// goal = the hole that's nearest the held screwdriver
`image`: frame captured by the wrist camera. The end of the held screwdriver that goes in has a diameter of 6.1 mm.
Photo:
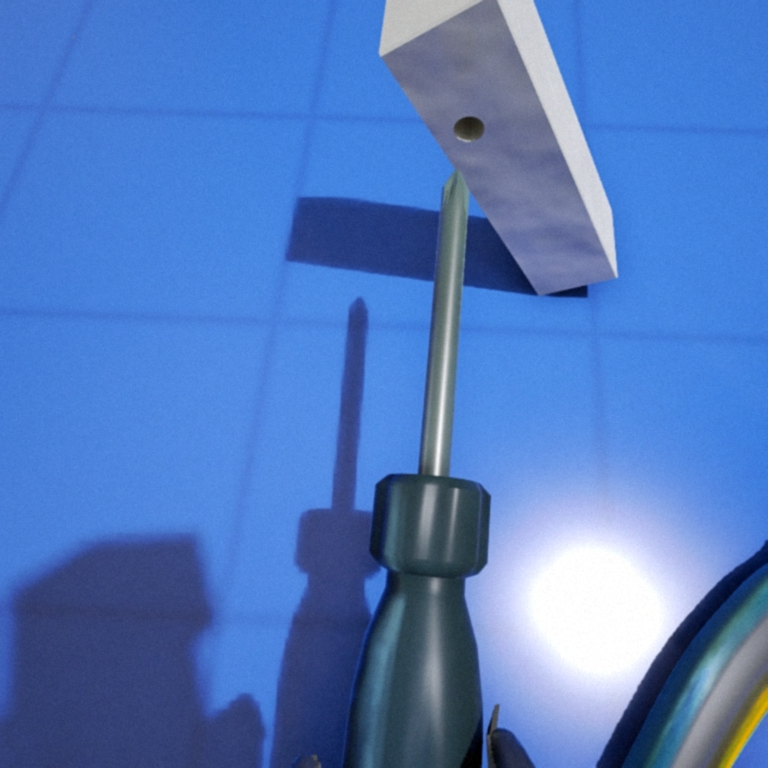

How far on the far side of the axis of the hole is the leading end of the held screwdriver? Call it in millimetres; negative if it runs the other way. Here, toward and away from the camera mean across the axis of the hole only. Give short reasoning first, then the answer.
Leading end at (457,171), hole at (469,129)
Gap along the axis ≈ 9.7 mm
Pushed straight in, it lands at (458,139)
Its miss has a component of 9.7 px to the far side
Scale that way ≈ 3.57 px/mm
Offset = 9.7 / 3.57 = 2.7 mm
Answer: 2.7

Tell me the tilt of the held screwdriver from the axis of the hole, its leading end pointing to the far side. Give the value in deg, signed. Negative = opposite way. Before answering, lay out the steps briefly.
Leading end at (457,171)
50 mm back along its center line: (440,385)
If it were straight, that would be at (446,373)
The difference has a component of 14.6 px to the far side
At about 2.08 px/mm, that's 14.6 / 2.08 = 7.0 mm
Its back end leans asin(7.0 / 50) = 8° that way, so its leading end points to the near side
Answer: -8

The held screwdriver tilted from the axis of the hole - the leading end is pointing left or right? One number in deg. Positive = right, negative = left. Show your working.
Leading end at (457,171)
50 mm back along its center line: (440,385)
If it were straight, that would be at (446,373)
The difference has a component of 5.2 px left
At about 5.16 px/mm, that's 5.2 / 5.16 = 1.0 mm
Its back end leans asin(1.0 / 50) = 1° that way, so its leading end points right
Answer: 1

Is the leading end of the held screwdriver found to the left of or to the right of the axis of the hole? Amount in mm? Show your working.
Leading end at (457,171), hole at (469,129)
Gap along the axis ≈ 9.7 mm
Pushed straight in, it lands at (458,139)
Its miss has a component of 9.8 px left
Scale that way ≈ 4.41 px/mm
Offset = 9.8 / 4.41 = 2.2 mm
Answer: 2.2 mm left

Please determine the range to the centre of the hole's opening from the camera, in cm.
13.8 cm

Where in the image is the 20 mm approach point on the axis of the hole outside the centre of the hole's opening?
(465,198)
